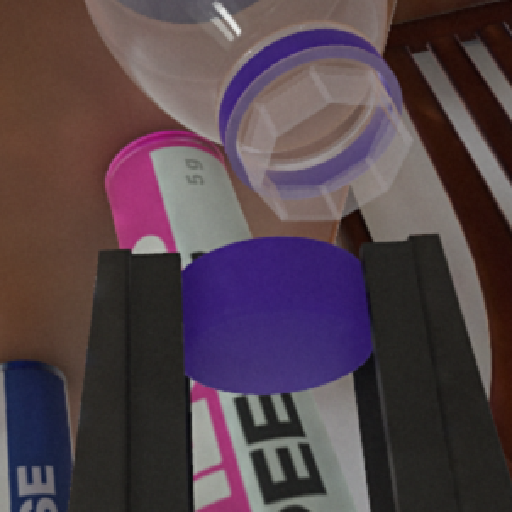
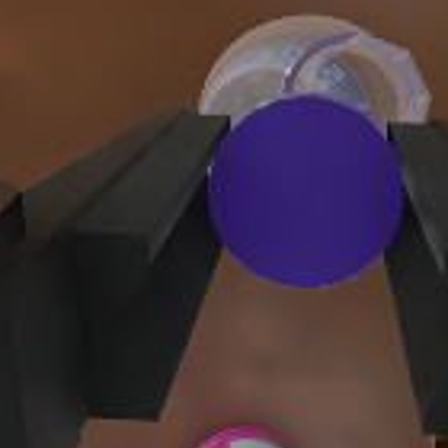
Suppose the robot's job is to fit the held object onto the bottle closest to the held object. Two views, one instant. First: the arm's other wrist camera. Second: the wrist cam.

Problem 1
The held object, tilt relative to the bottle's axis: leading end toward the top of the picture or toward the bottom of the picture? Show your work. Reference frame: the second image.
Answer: Leading end at (306,184)
10 mm back along its center line: (305,194)
If it were straight, that would be at (317,186)
The difference has a component of 8.1 px toward the bottom of the picture
At about 6.11 px/mm, that's 8.1 / 6.11 = 1.3 mm
Its tail end leans asin(1.3 / 10) = 7° that way, so its leading end points toward the top of the picture
Answer: up

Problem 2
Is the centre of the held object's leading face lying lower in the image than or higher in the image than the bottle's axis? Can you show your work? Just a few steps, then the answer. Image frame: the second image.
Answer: Leading end at (306,184), bottle at (366,102)
Gap along the axis ≈ 10.3 mm
Pushed straight on, it lands at (296,182)
Its miss has a component of 80.0 px toward the bottom of the picture
Scale that way ≈ 5.06 px/mm
Offset = 80.0 / 5.06 = 15.8 mm
Answer: lower

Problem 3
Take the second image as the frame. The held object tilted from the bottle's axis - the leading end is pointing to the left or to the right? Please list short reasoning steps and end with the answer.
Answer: Leading end at (306,184)
10 mm back along its center line: (305,194)
If it were straight, that would be at (317,186)
The difference has a component of 12.2 px to the left
At about 6.0 px/mm, that's 12.2 / 6.0 = 2.0 mm
Its tail end leans asin(2.0 / 10) = 12° that way, so its leading end points to the right
Answer: right

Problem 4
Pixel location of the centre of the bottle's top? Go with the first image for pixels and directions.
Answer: (333,163)

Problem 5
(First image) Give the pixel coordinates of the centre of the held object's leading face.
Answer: (269,292)

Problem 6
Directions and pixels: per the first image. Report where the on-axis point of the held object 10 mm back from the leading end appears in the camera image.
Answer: (275,346)

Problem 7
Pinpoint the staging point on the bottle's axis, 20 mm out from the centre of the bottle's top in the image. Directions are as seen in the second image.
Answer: (400,91)

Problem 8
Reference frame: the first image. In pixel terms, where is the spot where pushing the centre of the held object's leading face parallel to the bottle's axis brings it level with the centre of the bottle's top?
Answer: (253,248)
